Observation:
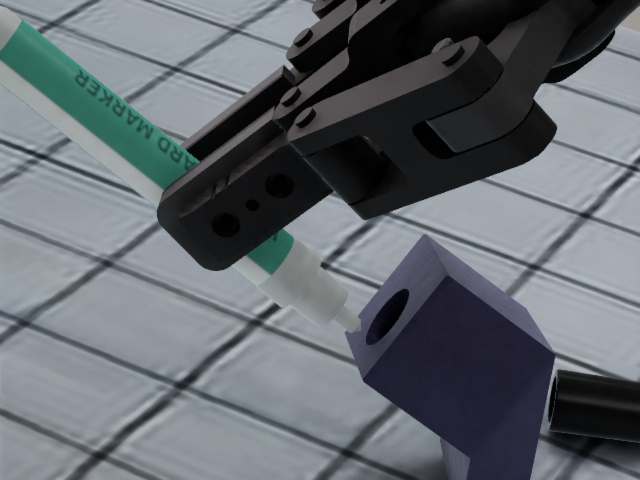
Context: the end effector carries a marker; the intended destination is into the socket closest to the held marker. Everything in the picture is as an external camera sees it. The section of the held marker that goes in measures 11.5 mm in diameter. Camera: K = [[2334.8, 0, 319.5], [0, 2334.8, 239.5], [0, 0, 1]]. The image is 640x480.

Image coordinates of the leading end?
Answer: [361, 330]
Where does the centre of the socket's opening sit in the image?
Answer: [387, 316]
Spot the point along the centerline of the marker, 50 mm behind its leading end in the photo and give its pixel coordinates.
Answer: [199, 201]
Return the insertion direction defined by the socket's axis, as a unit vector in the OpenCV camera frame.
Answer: [0.78, 0.57, 0.25]
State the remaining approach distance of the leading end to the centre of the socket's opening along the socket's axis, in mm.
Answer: 2.3 mm
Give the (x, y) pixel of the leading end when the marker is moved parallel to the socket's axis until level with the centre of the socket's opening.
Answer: [368, 336]
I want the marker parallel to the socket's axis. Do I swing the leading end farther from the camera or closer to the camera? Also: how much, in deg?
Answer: Closer, 1°
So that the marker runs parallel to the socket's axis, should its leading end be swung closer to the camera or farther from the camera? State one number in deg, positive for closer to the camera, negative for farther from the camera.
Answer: 1
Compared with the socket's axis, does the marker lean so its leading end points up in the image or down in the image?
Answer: Down
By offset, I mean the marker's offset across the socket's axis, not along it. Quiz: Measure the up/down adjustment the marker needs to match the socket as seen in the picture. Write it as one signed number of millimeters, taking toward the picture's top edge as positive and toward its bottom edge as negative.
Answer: +6.2 mm
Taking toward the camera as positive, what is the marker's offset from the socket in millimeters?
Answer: -2.9 mm
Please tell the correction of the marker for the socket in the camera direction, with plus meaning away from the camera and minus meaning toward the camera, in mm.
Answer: -2.9 mm
